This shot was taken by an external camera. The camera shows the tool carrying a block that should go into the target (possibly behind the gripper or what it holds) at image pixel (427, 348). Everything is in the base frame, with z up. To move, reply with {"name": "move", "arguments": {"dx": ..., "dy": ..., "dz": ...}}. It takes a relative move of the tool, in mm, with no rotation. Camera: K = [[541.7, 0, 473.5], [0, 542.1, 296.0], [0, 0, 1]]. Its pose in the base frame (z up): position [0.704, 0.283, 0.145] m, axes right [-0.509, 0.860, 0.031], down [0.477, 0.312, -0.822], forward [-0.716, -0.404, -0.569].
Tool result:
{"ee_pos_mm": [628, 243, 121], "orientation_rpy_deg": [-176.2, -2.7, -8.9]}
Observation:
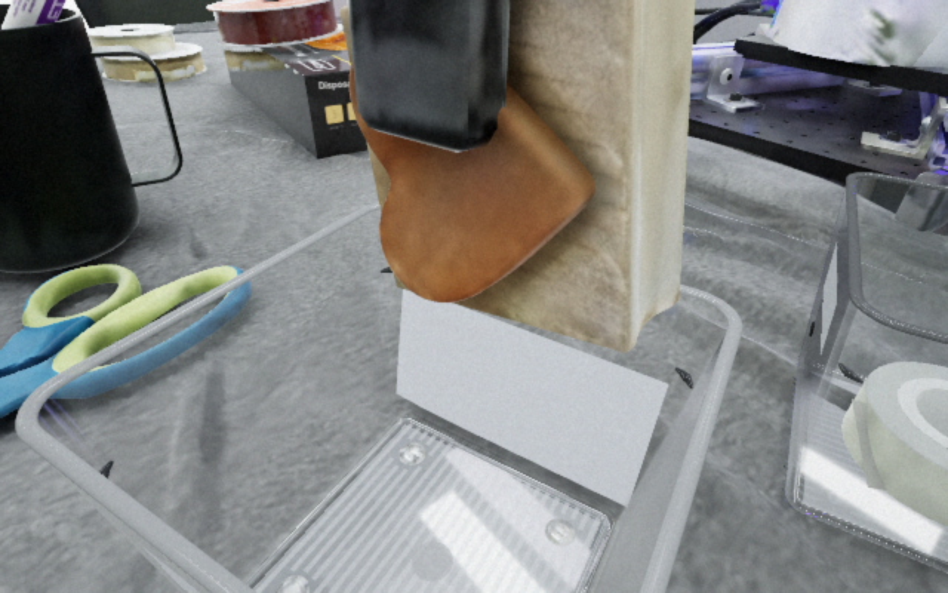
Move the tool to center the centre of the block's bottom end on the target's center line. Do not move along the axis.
{"name": "move", "arguments": {"dx": 13, "dy": -13, "dz": 0}}

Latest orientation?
[-176.2, -2.7, -8.9]
